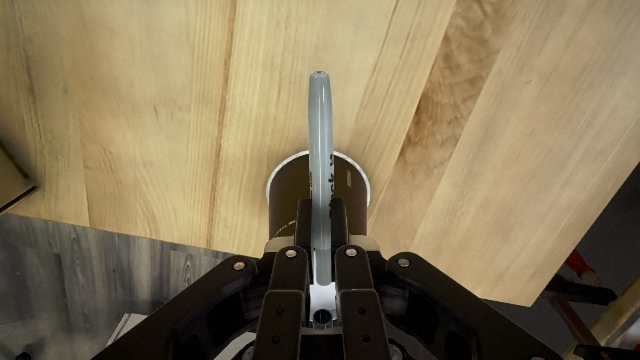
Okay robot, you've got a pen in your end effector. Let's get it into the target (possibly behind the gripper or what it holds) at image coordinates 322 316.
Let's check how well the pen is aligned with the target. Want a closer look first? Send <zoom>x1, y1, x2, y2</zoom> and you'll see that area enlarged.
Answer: <zoom>260, 200, 420, 360</zoom>
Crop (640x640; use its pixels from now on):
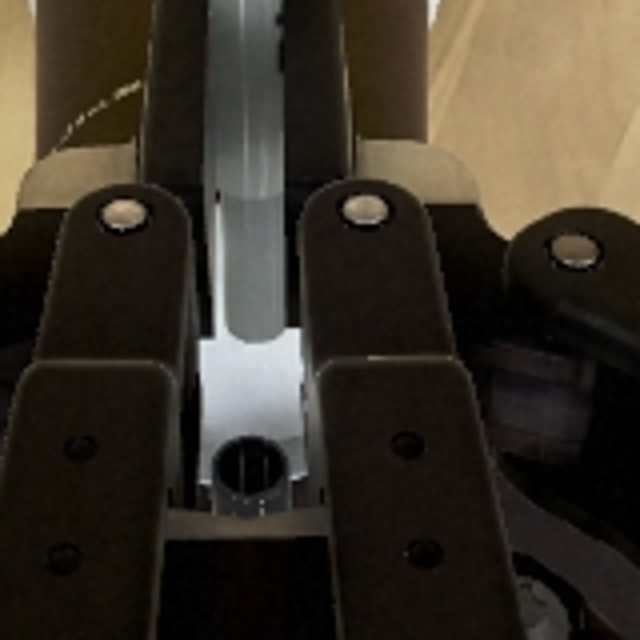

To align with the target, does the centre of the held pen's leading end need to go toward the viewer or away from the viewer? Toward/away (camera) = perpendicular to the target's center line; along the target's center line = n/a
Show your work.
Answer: Leading end at [256, 319], target at [250, 466]
Gap along the axis ≈ 35.2 mm
Pushed straight in, it lands at [263, 489]
Its miss has a component of 23.3 px toward the viewer
Scale that way ≈ 5.46 px/mm
Offset = 23.3 / 5.46 = 4.3 mm
Final answer: Away

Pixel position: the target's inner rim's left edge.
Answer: [216, 467]

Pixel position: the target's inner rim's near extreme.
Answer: [251, 494]

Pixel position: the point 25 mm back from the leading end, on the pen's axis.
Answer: [253, 179]

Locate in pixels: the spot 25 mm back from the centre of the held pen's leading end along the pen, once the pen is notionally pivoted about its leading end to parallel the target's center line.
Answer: [251, 179]

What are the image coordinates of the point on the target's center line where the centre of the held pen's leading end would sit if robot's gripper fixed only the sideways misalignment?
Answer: [242, 297]
